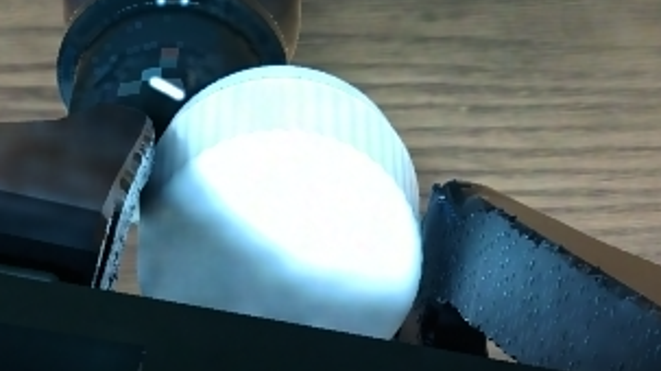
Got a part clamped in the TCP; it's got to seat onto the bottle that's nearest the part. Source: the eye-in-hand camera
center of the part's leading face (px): [280, 182]
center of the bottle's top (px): [165, 151]
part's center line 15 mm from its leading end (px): [280, 241]
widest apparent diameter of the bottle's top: 206 px
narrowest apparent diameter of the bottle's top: 160 px
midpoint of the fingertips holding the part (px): [282, 188]
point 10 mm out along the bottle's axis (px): [159, 205]

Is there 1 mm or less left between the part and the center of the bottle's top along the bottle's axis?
no
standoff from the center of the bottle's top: 7.9 mm
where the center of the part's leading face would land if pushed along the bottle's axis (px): [280, 140]
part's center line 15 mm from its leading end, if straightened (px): [279, 270]

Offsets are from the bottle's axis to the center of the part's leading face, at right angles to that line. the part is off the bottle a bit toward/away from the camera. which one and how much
toward, 2.5 mm

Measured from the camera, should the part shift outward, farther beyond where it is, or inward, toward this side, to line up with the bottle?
Outward

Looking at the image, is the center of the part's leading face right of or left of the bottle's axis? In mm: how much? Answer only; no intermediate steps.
13.5 mm right

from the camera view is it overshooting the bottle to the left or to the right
to the right

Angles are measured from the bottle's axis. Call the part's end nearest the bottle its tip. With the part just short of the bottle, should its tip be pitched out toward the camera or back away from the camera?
Out toward the camera

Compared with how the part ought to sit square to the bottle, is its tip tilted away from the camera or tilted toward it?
Away from the camera

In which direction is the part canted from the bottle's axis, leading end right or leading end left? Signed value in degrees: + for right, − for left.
1
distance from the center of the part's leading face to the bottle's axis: 13.7 mm
